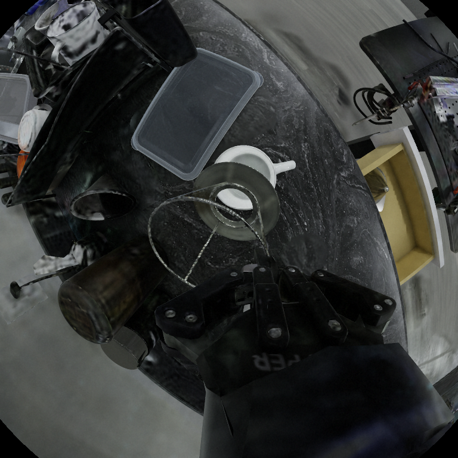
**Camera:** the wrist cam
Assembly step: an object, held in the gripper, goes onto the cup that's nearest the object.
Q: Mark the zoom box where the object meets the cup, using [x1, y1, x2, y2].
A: [140, 130, 320, 310]
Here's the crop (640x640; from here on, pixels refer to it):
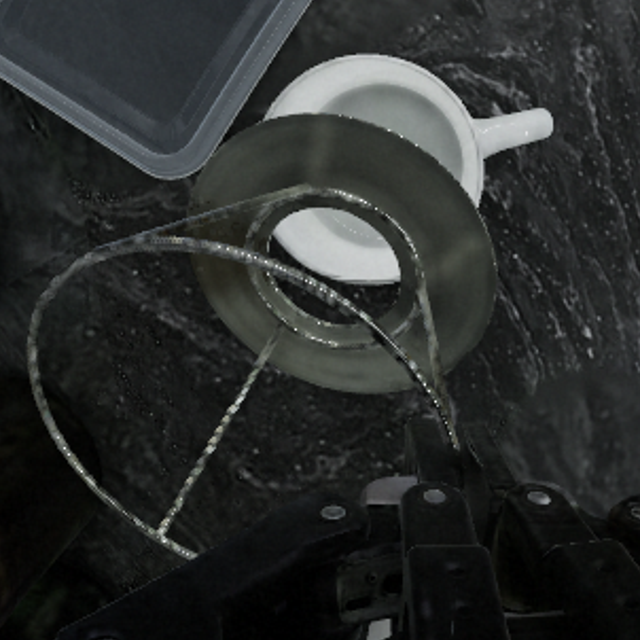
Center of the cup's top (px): [366, 170]
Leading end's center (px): [333, 267]
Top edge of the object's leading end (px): [310, 112]
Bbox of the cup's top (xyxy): [251, 53, 483, 285]
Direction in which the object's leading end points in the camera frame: [0.33, -0.61, 0.72]
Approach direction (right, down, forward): [0.15, -0.28, 0.95]
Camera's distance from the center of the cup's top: 24.6 cm
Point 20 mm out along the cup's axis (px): [361, 172]
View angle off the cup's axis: 5°
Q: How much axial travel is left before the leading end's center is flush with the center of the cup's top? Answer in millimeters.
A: Hard to tell when looking along the axis: probably 7 to 33 mm. A look from the side would settle it.
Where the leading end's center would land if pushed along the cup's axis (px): [343, 254]
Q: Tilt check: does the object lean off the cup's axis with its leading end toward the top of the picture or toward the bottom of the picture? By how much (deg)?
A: Up, 22°
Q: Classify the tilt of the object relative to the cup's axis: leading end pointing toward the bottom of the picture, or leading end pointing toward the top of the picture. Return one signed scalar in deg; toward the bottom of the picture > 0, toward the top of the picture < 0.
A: -22
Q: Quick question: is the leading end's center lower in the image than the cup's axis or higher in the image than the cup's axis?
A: Lower
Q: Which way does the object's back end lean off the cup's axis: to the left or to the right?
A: Left
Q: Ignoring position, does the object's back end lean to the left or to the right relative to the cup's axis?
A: Left
